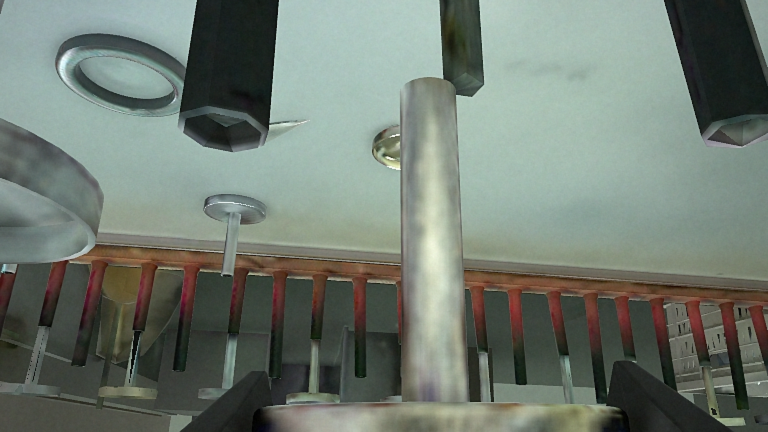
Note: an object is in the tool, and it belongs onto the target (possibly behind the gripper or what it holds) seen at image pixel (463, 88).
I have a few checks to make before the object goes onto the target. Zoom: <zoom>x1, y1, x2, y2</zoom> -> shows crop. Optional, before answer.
<zoom>300, 70, 500, 270</zoom>
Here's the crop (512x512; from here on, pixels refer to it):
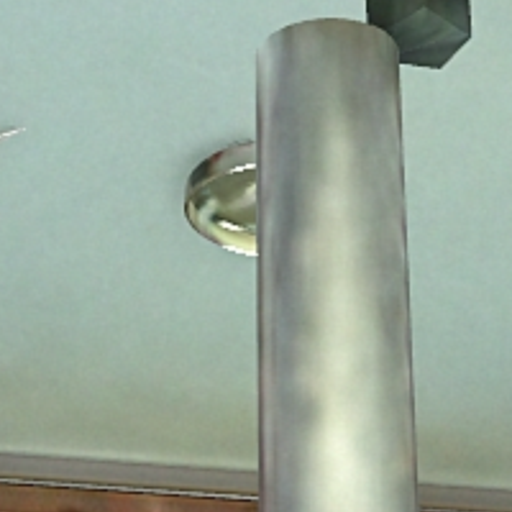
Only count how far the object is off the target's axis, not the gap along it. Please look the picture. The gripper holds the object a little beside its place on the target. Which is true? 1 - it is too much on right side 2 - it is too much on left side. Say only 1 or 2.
2
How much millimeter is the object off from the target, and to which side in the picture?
8 mm to the left
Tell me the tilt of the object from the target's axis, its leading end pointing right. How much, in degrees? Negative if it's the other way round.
-1
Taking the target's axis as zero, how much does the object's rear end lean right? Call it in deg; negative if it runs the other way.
1
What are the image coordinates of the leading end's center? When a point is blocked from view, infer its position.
[326, 58]
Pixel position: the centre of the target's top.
[419, 46]
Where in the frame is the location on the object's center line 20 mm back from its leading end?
[332, 270]
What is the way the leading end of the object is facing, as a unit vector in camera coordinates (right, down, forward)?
[0.00, -0.94, 0.34]
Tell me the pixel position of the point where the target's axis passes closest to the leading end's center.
[419, 56]
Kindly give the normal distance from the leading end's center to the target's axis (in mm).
8
